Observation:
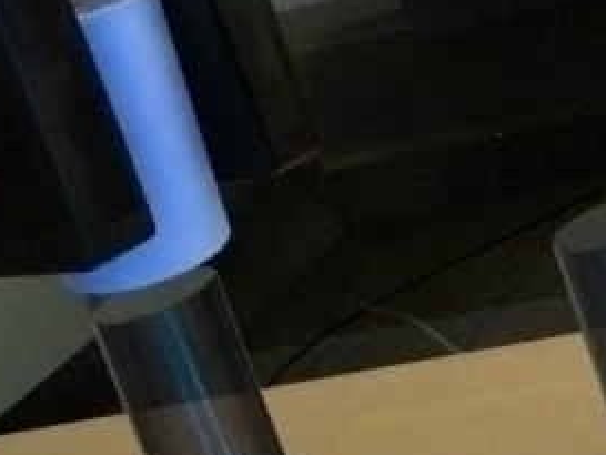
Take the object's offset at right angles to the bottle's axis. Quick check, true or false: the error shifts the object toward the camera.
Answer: False

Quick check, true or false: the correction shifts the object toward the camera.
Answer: True

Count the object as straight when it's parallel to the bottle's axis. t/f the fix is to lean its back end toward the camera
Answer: false

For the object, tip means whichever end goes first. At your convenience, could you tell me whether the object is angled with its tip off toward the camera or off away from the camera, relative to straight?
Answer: Away

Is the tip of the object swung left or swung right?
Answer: It's swung left.

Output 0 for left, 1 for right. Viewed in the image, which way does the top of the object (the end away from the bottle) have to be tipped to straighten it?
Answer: 0

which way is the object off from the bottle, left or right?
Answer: right
